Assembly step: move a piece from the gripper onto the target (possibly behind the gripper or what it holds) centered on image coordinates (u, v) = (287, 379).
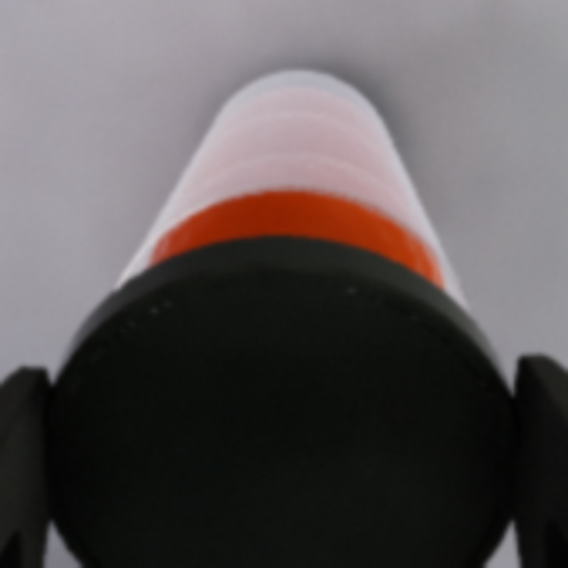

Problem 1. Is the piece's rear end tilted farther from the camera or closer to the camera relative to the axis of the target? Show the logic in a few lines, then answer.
Leading end at (280, 439)
10 mm back along its center line: (279, 514)
If it were straight, that would be at (277, 487)
The difference has a component of 29.3 px farther from the camera
At about 10.53 px/mm, that's 29.3 / 10.53 = 2.8 mm
Its rear end leans asin(2.8 / 10) = 16° that way, so its leading end points closer to the camera
Answer: farther

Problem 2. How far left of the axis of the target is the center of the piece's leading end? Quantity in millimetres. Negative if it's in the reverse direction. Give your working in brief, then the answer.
Leading end at (280, 439), target at (287, 379)
Gap along the axis ≈ 16.7 mm
Pushed straight on, it lands at (284, 376)
Its miss has a component of 4.0 px left
Scale that way ≈ 8.58 px/mm
Offset = 4.0 / 8.58 = 0.5 mm
Answer: 0.5

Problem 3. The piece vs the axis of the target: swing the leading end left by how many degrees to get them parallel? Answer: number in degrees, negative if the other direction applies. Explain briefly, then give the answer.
Leading end at (280, 439)
10 mm back along its center line: (279, 514)
If it were straight, that would be at (277, 487)
The difference has a component of 2.9 px right
At about 10.86 px/mm, that's 2.9 / 10.86 = 0.3 mm
Its rear end leans asin(0.3 / 10) = 2° that way, so its leading end points left
Answer: -2

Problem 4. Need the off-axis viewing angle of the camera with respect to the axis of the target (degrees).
22°

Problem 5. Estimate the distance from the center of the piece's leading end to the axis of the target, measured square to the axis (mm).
0.6 mm
